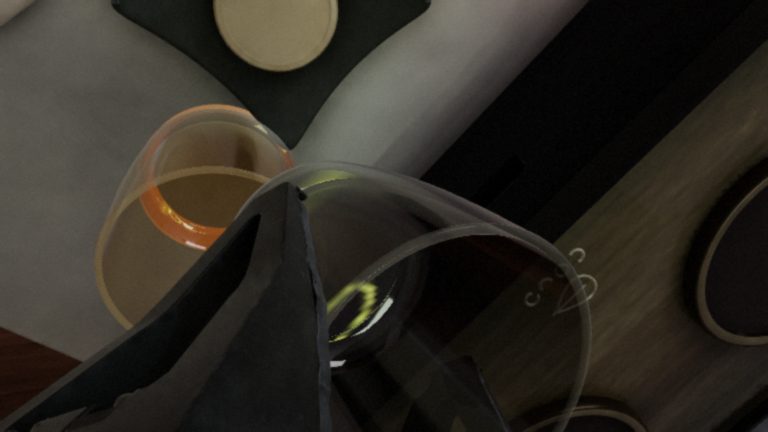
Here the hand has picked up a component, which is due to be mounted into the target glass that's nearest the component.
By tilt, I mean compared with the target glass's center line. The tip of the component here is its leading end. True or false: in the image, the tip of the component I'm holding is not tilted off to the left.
False

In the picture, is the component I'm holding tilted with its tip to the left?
Yes

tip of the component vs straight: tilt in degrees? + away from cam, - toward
+9°

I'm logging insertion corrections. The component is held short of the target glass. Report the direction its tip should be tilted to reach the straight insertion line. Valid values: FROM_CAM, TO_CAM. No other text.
TO_CAM

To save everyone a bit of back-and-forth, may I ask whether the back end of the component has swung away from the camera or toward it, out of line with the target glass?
Toward

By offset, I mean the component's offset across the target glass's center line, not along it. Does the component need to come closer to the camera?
No.

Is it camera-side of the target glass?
Yes.

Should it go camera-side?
No.

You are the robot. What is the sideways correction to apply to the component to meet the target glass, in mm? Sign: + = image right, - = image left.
-32.9 mm

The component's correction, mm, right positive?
-32.9 mm
